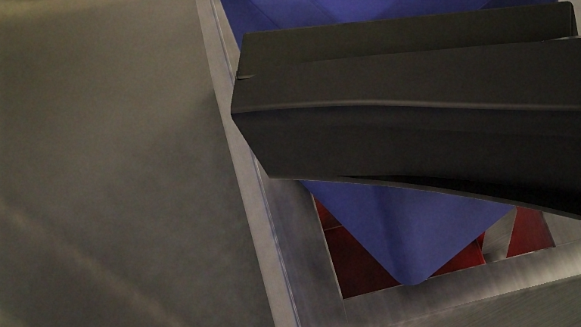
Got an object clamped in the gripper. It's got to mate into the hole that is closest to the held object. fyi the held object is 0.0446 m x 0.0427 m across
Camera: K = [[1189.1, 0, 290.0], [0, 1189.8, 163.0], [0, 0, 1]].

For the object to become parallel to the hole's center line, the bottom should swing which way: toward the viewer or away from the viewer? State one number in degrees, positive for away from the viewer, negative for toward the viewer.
+1
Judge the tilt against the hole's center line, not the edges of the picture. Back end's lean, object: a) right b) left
b
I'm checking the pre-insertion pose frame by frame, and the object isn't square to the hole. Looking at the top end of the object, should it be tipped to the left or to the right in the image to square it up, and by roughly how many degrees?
To the right, about 8°
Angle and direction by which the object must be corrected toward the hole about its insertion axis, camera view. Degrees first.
24° clockwise
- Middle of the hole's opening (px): [415, 175]
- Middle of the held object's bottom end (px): [417, 159]
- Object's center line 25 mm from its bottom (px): [403, 92]
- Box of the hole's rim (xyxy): [287, 63, 554, 299]
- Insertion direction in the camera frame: [0.06, 0.49, 0.87]
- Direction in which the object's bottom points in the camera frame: [0.19, 0.52, 0.83]
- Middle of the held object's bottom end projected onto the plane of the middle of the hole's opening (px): [416, 176]
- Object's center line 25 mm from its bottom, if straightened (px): [421, 94]
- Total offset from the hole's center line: 0 mm
